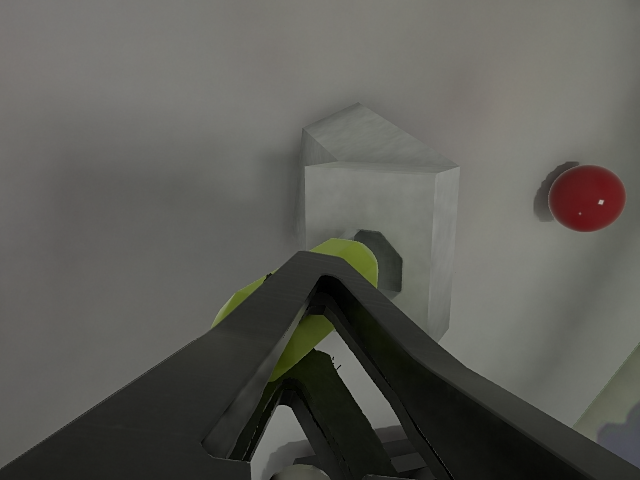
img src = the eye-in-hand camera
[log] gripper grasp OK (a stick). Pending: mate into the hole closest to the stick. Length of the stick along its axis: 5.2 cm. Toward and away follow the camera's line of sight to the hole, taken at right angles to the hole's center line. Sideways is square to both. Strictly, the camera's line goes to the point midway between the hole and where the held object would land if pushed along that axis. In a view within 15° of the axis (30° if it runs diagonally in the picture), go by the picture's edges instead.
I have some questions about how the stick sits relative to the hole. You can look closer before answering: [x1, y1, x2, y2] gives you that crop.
[280, 170, 470, 360]
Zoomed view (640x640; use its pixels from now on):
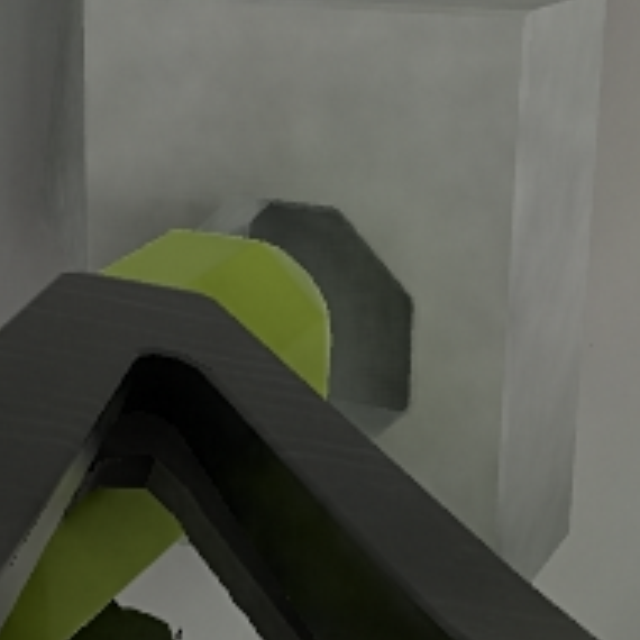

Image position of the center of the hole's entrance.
[281, 334]

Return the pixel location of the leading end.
[259, 315]

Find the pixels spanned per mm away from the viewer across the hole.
10.1

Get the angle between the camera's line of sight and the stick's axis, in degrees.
34.3

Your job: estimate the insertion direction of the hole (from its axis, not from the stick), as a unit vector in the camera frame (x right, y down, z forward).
[0.52, -0.22, 0.83]

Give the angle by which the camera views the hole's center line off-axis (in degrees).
31.1

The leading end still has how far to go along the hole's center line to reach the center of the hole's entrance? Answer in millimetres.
1.2 mm

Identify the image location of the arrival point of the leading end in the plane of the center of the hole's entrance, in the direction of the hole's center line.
[265, 312]

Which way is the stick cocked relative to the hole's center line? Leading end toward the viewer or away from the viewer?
Toward

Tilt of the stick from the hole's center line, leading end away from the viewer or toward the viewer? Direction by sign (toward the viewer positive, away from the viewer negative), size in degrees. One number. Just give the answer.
2.8

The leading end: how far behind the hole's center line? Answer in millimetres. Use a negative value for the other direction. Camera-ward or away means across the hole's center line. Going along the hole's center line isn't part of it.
0.2

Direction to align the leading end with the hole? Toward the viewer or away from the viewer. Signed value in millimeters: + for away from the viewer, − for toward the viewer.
-0.2

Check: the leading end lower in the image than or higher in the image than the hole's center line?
Higher

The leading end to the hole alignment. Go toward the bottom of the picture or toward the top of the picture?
Down
